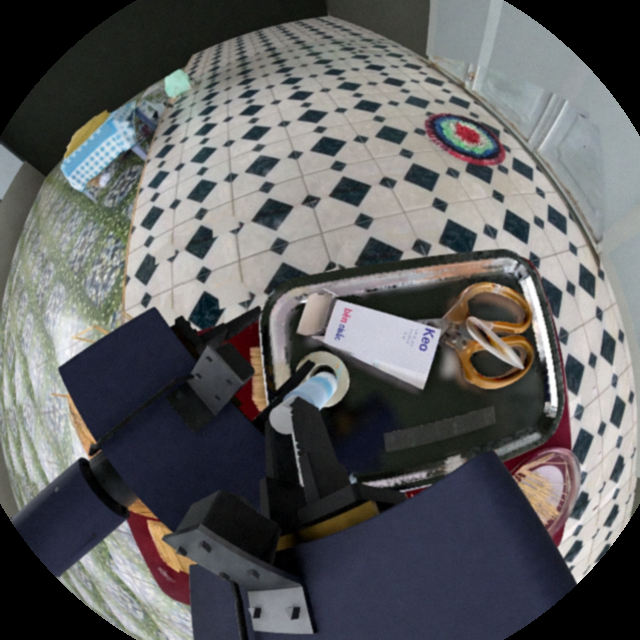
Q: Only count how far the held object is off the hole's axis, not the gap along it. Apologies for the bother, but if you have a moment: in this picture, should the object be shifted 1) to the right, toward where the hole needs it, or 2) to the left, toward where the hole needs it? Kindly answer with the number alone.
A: 2
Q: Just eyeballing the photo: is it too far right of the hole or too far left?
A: It's too far right.
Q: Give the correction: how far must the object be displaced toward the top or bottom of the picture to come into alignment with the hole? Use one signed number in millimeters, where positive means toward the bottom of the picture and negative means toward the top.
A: -4 mm
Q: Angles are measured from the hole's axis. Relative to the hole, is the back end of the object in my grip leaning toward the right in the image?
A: No
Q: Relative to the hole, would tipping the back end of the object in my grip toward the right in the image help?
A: Yes
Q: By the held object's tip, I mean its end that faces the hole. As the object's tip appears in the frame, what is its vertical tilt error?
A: Tip tilted up
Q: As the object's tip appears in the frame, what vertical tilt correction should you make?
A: Tip tilted down
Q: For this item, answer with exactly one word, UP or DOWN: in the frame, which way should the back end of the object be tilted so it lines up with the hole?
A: UP
